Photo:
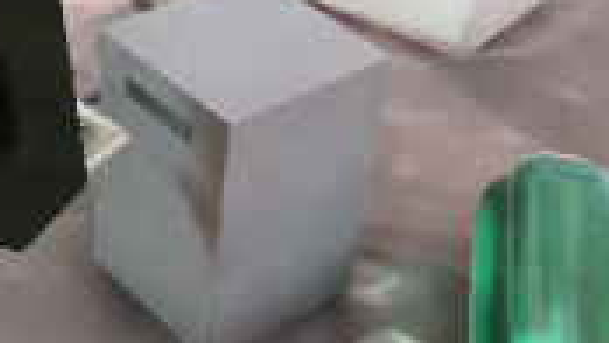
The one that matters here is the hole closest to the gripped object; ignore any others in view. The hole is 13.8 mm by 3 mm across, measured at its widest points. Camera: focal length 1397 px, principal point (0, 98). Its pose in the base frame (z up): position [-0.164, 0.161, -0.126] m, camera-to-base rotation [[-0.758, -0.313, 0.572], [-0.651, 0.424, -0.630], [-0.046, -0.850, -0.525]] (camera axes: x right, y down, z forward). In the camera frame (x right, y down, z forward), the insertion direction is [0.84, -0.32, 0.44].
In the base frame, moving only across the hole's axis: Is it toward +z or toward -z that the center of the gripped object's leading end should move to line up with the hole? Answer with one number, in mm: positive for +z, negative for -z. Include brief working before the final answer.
Move toward the bottom of the picture ≈ 2.0 mm, along [-0.60, 0.18, -0.78]
Move away from the viewer ≈ 0.6 mm, along [0.75, -0.22, -0.63]
z: 2.0 × -0.78 + 0.6 × -0.63 = -1.9 mm
=> -1.9
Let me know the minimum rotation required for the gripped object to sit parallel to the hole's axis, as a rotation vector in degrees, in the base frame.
[19, -5, -1]
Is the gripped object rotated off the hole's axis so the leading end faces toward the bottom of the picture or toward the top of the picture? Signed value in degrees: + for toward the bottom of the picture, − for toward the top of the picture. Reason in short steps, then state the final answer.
Leading end at (101, 117)
10 mm back along its center line: (48, 160)
If it were straight, that would be at (43, 140)
The difference has a component of 19.7 px toward the bottom of the picture
At about 7.19 px/mm, that's 19.7 / 7.19 = 2.7 mm
Its tail end leans asin(2.7 / 10) = 16° that way, so its leading end points toward the top of the picture
=> -16
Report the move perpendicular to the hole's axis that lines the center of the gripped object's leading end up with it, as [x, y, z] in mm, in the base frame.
[-0.7, 0.2, -1.9]
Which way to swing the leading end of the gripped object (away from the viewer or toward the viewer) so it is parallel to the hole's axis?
Away
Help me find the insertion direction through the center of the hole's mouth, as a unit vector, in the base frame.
[-0.28, -0.96, 0.00]
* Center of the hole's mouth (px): (157, 109)
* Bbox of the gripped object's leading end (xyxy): [73, 96, 130, 139]
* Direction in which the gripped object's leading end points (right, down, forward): [0.76, -0.59, 0.26]
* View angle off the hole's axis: 58 deg
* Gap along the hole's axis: 9.6 mm
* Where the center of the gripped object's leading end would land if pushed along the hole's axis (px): (154, 96)
